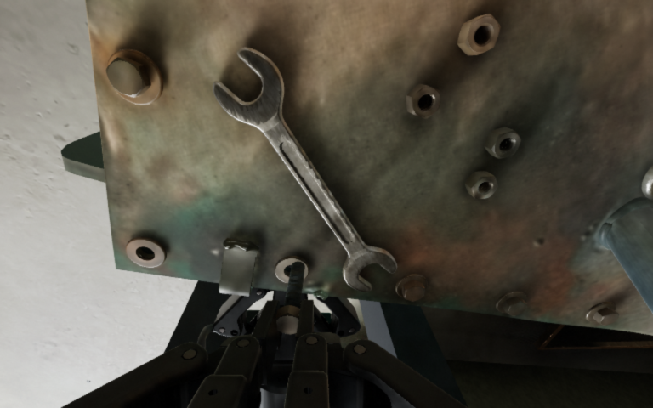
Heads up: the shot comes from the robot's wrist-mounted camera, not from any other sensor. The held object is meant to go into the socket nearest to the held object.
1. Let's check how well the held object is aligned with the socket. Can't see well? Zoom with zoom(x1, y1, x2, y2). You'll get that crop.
zoom(240, 220, 340, 320)
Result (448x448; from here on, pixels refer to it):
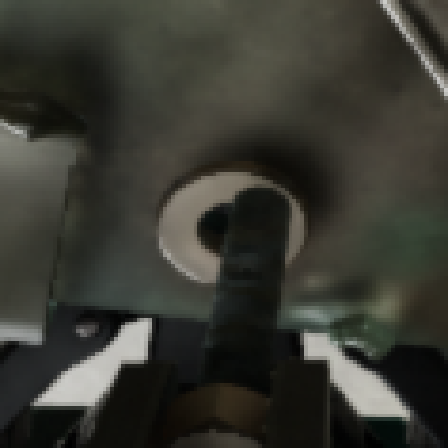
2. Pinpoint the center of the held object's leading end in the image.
(262, 207)
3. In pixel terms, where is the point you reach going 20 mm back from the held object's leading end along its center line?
(246, 305)
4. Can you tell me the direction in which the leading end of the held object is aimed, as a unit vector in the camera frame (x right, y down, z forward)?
[0.02, -0.46, 0.89]
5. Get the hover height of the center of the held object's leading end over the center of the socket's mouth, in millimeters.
2.7
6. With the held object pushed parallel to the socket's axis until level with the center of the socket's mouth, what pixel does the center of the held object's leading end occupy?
(262, 194)
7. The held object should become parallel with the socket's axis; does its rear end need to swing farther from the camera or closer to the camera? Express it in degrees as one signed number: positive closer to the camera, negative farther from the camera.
0
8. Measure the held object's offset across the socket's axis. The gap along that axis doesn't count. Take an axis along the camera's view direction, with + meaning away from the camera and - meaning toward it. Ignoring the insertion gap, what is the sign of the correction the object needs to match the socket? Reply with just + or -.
+
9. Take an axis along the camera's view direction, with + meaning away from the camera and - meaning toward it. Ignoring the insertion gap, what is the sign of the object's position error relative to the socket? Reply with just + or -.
-
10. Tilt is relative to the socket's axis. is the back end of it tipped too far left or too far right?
left
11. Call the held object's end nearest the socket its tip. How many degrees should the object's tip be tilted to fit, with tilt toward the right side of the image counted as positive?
-5°
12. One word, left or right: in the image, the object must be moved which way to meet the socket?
left
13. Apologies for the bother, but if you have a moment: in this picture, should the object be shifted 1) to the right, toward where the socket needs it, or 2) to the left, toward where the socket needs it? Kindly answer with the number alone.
2
